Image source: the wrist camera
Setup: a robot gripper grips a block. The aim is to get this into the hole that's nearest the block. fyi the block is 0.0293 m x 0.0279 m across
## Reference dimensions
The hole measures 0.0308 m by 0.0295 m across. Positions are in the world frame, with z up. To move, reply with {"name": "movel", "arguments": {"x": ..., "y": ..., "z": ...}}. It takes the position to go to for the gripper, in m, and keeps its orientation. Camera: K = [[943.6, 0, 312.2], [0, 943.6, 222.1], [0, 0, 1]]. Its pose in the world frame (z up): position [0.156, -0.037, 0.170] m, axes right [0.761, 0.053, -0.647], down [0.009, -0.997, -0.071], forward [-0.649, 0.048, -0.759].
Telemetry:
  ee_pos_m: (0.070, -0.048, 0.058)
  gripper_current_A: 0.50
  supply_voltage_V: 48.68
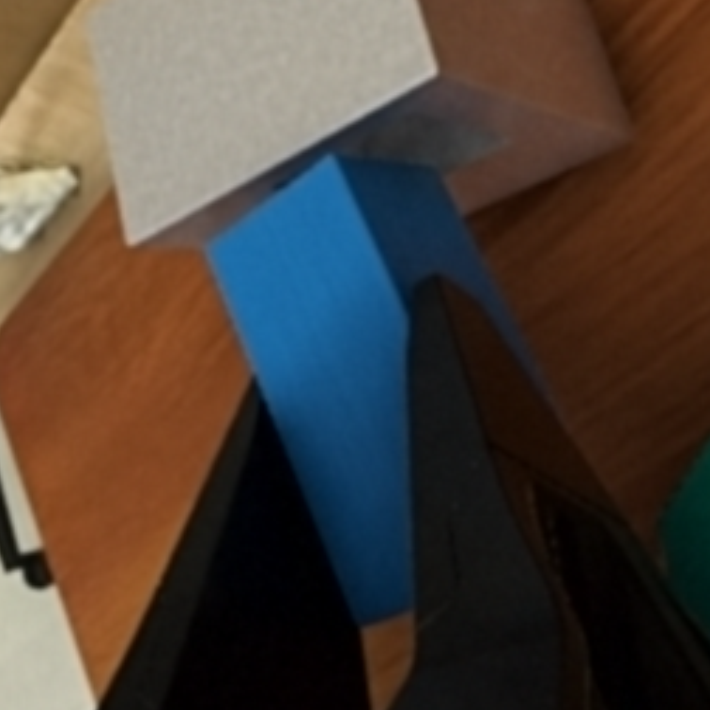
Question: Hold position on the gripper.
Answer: {"name": "movel", "arguments": {"x": 0.070, "y": -0.048, "z": 0.058}}
